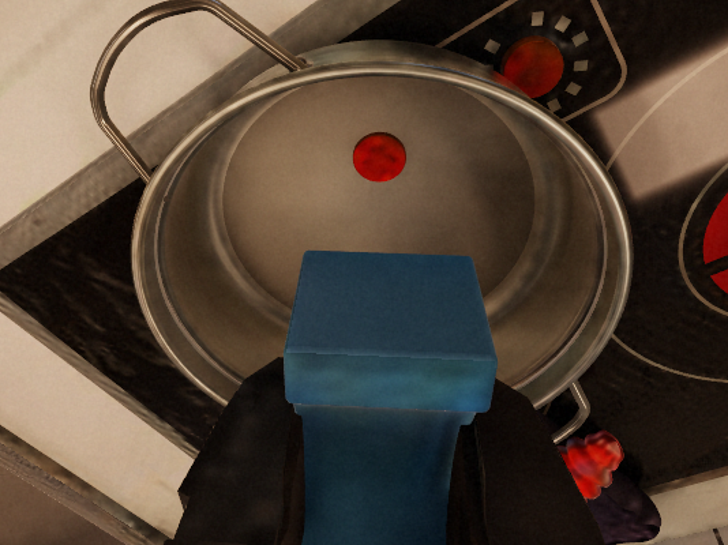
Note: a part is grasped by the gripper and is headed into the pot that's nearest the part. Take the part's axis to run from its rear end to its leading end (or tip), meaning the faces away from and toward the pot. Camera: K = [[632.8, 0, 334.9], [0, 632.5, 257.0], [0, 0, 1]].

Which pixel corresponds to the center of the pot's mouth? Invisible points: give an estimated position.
(375, 302)
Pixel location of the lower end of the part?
(380, 385)
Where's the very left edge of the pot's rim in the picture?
(146, 297)
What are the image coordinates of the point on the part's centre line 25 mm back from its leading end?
(380, 490)
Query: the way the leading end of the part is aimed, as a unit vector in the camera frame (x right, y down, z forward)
[0.06, -0.51, 0.86]
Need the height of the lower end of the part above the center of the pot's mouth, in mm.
13.2 mm
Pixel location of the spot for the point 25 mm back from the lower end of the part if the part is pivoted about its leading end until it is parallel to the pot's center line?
(378, 500)
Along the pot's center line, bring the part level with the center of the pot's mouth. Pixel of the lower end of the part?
(380, 338)
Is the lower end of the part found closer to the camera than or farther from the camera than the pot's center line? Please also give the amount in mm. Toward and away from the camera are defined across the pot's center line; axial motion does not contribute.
farther, 10.1 mm
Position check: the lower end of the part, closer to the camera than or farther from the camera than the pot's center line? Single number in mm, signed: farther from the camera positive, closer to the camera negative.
10.1
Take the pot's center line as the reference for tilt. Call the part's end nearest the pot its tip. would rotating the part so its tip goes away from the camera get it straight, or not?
no
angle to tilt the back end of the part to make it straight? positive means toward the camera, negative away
-6°
